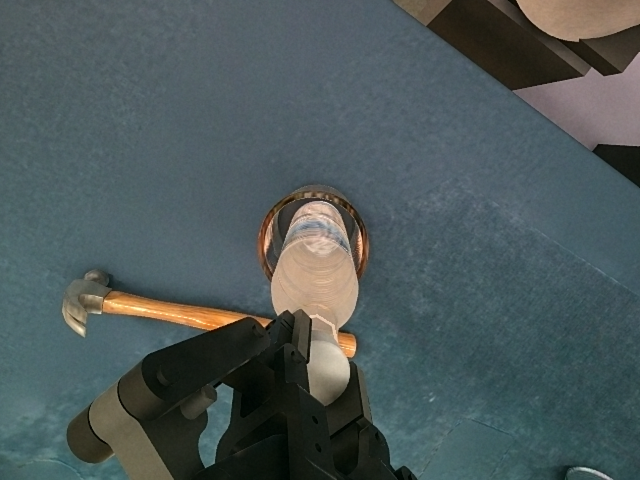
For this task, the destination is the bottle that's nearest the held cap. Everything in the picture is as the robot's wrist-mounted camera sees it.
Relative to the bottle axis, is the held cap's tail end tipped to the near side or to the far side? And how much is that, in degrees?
near side, 8 degrees

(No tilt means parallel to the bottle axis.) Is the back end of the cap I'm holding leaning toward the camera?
Yes.

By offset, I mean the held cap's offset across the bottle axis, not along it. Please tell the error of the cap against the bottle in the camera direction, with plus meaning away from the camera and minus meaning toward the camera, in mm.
+6.6 mm

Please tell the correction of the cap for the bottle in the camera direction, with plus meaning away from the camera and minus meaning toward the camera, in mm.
-6.6 mm

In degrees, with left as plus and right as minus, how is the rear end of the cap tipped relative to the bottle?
-11°

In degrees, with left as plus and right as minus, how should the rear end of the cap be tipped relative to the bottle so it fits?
+11°

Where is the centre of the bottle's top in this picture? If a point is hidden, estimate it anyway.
[312, 338]

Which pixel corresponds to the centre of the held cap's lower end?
[310, 362]

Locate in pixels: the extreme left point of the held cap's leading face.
[276, 362]

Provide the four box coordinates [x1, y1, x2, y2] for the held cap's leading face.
[276, 330, 342, 393]

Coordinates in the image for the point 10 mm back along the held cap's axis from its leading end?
[314, 371]

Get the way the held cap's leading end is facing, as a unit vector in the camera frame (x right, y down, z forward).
[-0.19, -0.13, 0.97]

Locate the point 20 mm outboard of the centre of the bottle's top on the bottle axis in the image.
[310, 361]

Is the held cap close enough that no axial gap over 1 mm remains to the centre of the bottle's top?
no

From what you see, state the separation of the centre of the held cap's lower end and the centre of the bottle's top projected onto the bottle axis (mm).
10.1 mm

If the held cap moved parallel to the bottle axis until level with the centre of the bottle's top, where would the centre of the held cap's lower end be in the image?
[311, 350]

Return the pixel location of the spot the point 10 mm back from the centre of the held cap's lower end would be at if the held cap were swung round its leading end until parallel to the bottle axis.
[309, 374]
